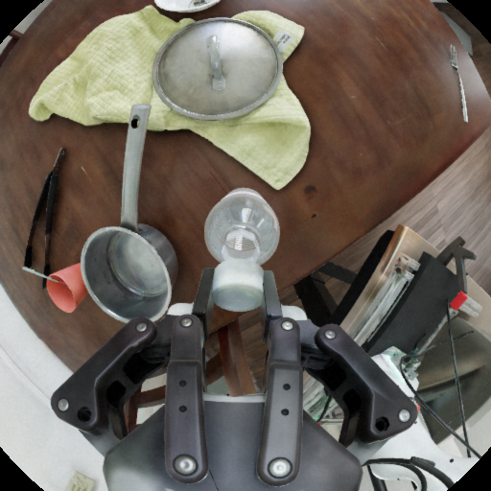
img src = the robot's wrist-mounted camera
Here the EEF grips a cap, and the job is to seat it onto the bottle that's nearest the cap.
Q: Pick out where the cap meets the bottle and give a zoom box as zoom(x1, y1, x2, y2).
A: zoom(180, 200, 300, 320)
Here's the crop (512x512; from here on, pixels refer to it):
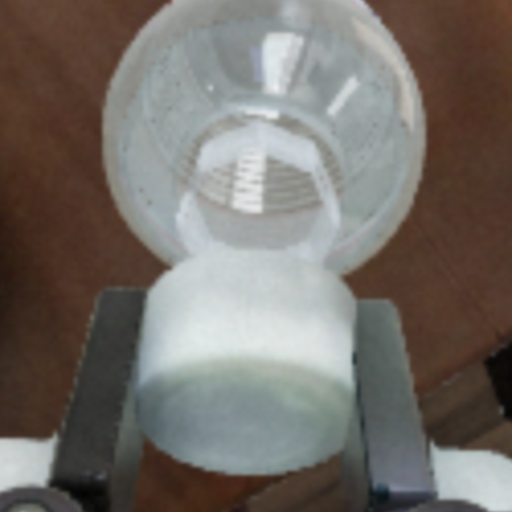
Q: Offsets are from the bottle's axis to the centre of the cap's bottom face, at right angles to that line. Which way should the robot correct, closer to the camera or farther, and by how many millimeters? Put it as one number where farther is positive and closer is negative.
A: -9.4 mm
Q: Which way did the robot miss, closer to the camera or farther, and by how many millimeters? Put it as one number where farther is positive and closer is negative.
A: +9.4 mm
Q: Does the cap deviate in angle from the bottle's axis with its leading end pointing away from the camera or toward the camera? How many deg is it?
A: toward, 25.4°
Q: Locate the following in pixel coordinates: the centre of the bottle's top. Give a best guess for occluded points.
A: (256, 222)
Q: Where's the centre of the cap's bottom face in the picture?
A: (251, 321)
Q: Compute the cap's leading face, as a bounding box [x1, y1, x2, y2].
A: [144, 246, 360, 383]
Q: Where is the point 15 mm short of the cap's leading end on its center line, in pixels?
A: (248, 412)
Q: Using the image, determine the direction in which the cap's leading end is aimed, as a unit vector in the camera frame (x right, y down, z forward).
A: [0.01, -0.68, 0.73]
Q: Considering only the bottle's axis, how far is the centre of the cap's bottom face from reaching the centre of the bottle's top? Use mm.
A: 14.2 mm
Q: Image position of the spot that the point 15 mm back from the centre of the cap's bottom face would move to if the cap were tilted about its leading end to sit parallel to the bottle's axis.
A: (248, 373)
